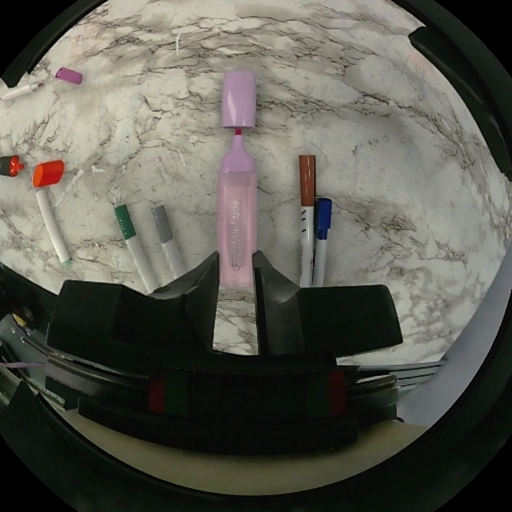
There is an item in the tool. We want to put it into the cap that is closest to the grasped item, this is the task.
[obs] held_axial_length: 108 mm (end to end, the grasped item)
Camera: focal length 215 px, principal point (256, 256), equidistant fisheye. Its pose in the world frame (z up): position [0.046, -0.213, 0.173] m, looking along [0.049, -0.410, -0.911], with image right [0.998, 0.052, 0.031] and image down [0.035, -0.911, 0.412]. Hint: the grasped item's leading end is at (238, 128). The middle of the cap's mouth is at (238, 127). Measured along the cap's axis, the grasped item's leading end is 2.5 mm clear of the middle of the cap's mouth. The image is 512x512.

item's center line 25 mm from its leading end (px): (237, 164)
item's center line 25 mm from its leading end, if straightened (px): (237, 164)
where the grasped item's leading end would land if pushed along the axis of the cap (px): (238, 125)

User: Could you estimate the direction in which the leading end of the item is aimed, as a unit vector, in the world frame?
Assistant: [-0.03, 0.99, -0.17]

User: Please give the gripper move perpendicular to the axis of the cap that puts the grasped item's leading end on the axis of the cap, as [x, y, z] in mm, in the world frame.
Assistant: [-0.9, 0.7, -14.0]

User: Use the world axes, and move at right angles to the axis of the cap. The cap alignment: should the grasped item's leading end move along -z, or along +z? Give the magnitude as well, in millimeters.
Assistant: Hard to tell from this view: somewhere between 32.0 mm -z and 8.0 mm -z. A closer look or another angle would help.

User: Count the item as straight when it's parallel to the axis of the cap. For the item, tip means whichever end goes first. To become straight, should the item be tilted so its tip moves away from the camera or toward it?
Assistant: It should be tilted so its tip moves toward the camera.

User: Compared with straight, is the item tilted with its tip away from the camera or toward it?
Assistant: It's tilted with its tip away from the camera.

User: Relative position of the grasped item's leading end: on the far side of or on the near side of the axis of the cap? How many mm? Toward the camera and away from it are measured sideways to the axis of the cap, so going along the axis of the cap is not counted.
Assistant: Can't tell exactly from this view: somewhere between 32.0 mm to the near side and 6.0 mm to the near side. A closer look or another angle would help.
